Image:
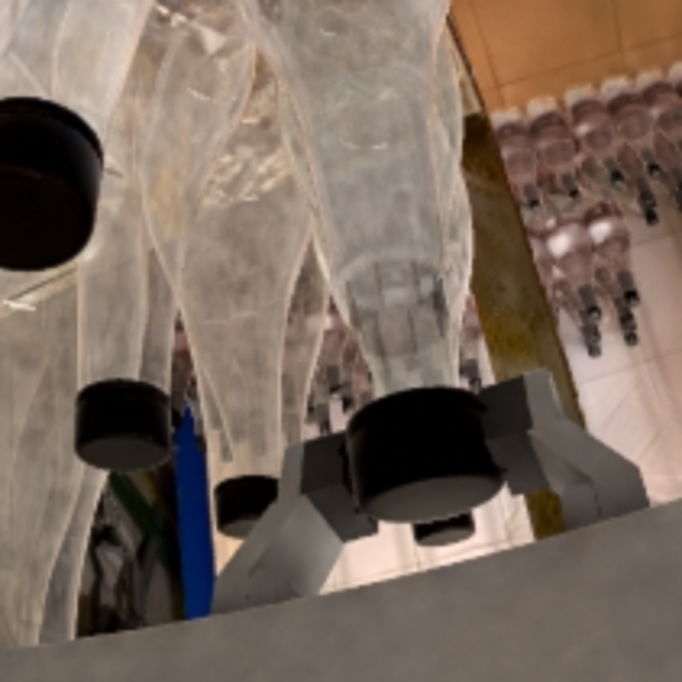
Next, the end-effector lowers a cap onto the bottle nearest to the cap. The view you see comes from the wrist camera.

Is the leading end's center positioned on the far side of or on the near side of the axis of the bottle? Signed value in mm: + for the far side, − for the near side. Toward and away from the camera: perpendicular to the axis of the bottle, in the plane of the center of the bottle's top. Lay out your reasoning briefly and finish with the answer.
Leading end at (417, 420), bottle at (401, 333)
Gap along the axis ≈ 28.3 mm
Pushed straight on, it lands at (396, 306)
Its miss has a component of 27.4 px to the near side
Scale that way ≈ 2.3 px/mm
Offset = 27.4 / 2.3 = 11.9 mm
So: -11.9

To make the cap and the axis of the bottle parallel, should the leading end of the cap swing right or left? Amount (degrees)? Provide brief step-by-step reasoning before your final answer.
Leading end at (417, 420)
10 mm back along its center line: (425, 465)
If it were straight, that would be at (426, 465)
The difference has a component of 0.2 px left
At about 5.0 px/mm, that's 0.2 / 5.0 = 0.0 mm
Its tail end leans asin(0.0 / 10) = 0° that way
So: 0°

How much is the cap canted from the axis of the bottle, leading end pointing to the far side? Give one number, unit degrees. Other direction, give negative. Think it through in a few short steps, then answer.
If it were straight, the cap would be seen about 66° from end-on
It's seen about 65° from end-on
Its tail end leans 66 - 65 = 1° to the near side, so its leading end points to the far side
So: 1
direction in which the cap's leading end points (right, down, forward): [-0.19, -0.85, 0.50]
